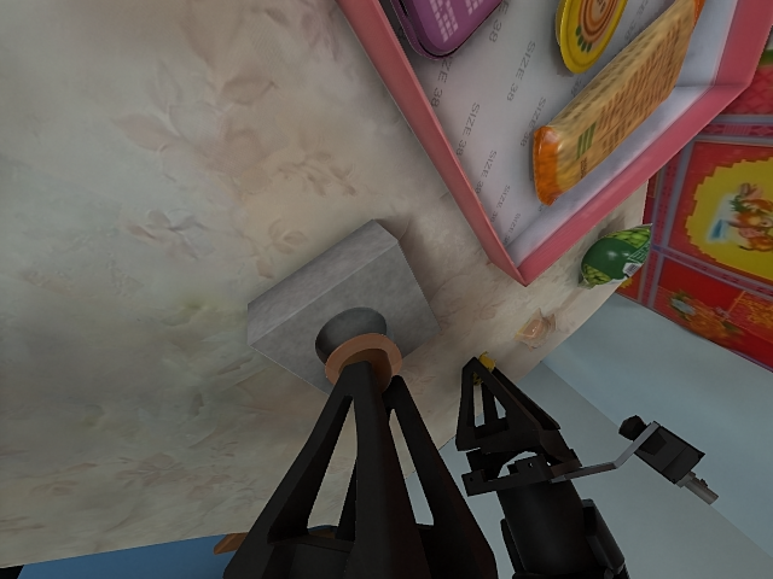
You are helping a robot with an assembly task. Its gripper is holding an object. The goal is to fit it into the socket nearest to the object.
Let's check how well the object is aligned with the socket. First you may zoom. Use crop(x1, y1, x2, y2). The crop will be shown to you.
crop(280, 280, 440, 440)
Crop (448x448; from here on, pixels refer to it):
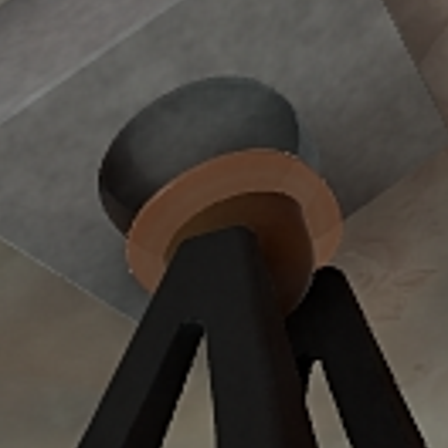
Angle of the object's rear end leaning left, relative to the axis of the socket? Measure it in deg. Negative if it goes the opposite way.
3.2
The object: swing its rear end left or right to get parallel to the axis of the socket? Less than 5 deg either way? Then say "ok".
ok
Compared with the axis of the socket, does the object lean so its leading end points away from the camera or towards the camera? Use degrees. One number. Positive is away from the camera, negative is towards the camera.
-2.3
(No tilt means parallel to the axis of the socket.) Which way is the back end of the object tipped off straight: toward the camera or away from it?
The back end is tipped away from the camera.
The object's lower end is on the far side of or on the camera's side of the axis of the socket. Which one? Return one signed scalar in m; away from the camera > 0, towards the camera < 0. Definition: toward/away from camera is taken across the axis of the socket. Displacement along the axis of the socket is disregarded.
0.0092
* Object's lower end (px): (245, 235)
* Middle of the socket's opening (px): (222, 177)
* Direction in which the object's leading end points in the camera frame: [-0.37, -0.57, 0.73]
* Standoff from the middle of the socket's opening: 0.0076 m
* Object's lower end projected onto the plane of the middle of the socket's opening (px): (231, 207)
